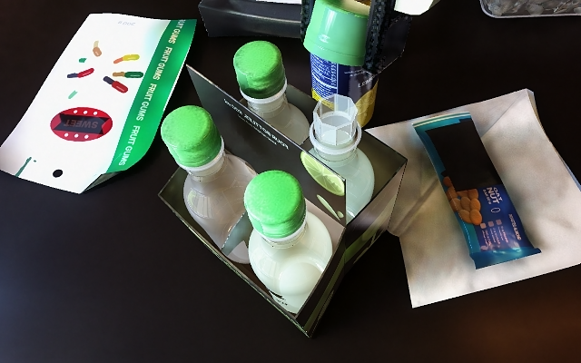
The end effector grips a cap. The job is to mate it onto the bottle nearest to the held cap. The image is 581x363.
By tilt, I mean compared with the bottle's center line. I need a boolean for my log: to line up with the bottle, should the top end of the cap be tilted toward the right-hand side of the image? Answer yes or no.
no
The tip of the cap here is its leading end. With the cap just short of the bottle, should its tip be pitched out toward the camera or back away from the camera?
Back away from the camera
